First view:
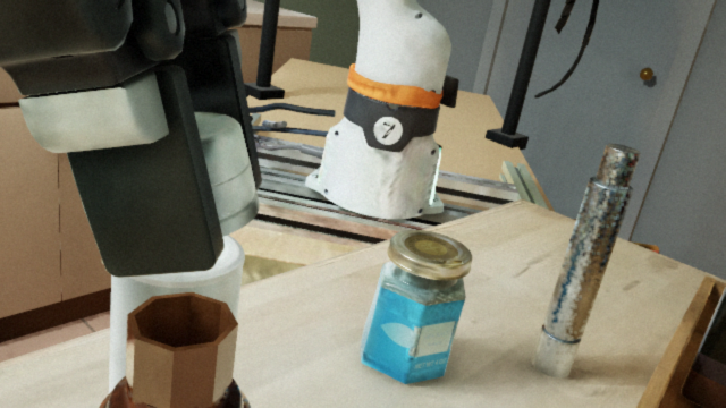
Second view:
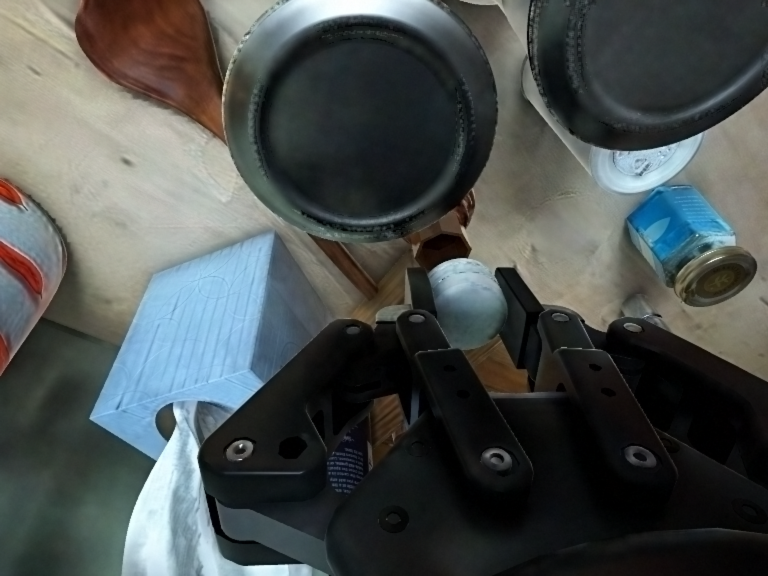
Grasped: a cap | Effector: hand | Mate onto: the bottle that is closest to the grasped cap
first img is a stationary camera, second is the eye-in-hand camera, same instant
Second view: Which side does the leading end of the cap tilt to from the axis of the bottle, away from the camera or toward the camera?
Away
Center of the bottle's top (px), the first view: (183, 319)
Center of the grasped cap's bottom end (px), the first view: (190, 217)
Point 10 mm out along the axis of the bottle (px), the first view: (186, 281)
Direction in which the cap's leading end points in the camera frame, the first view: [0.07, 0.92, 0.38]
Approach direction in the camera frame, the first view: [-0.17, 0.92, 0.36]
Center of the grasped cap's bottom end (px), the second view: (458, 292)
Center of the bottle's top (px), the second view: (443, 253)
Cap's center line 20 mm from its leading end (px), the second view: (468, 320)
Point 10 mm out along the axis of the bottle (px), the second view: (447, 268)
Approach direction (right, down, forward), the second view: [-0.07, -0.68, 0.73]
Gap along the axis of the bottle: 24.6 mm
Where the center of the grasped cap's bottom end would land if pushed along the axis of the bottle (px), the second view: (447, 252)
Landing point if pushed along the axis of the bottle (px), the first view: (183, 314)
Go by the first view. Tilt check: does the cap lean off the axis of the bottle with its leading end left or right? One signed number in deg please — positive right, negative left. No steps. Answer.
14
